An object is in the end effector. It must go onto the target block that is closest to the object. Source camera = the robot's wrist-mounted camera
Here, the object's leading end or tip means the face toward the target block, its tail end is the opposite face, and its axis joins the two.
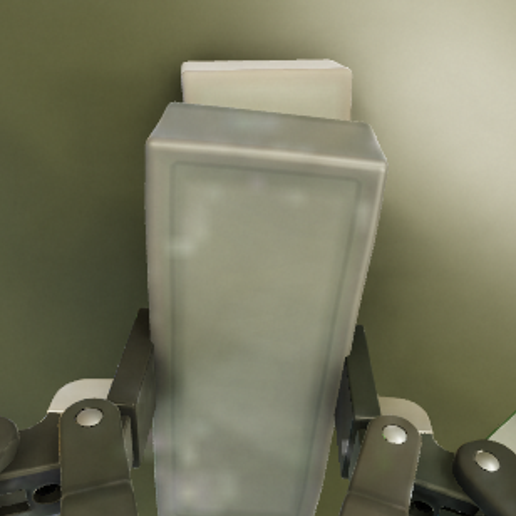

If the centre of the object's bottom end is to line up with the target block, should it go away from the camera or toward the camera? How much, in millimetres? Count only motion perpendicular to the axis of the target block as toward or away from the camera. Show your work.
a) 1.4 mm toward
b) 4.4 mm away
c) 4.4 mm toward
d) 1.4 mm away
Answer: Leading end at [252, 317], target block at [274, 269]
Gap along the axis ≈ 19.2 mm
Pushed straight on, it lands at [246, 289]
Its miss has a component of 11.8 px away from the camera
Scale that way ≈ 2.68 px/mm
Offset = 11.8 / 2.68 = 4.4 mm
So: c
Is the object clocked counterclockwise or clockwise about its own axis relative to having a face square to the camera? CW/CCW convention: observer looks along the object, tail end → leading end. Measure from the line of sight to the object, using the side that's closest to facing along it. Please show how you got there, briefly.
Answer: Across its leading end, its midline runs from [169, 311] to [333, 323]
Square to the camera, that would run from [170, 313] to [333, 321]
So it's rolled about 2° clockwise
So: clockwise
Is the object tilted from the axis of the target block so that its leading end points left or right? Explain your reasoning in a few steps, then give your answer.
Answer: Leading end at [252, 317]
20 mm back along its center line: [250, 360]
If it were straight, that would be at [260, 353]
The difference has a component of 11.5 px left
At about 3.64 px/mm, that's 11.5 / 3.64 = 3.2 mm
Its tail end leans asin(3.2 / 20) = 9° that way, so its leading end points right
So: right
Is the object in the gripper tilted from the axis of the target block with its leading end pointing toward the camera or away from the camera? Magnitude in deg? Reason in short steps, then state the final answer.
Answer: Leading end at [252, 317]
20 mm back along its center line: [250, 360]
If it were straight, that would be at [260, 353]
The difference has a component of 4.7 px away from the camera
At about 3.01 px/mm, that's 4.7 / 3.01 = 1.6 mm
Its tail end leans asin(1.6 / 20) = 5° that way, so its leading end points toward the camera
So: 5° toward
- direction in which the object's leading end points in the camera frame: [-0.04, -0.56, 0.83]
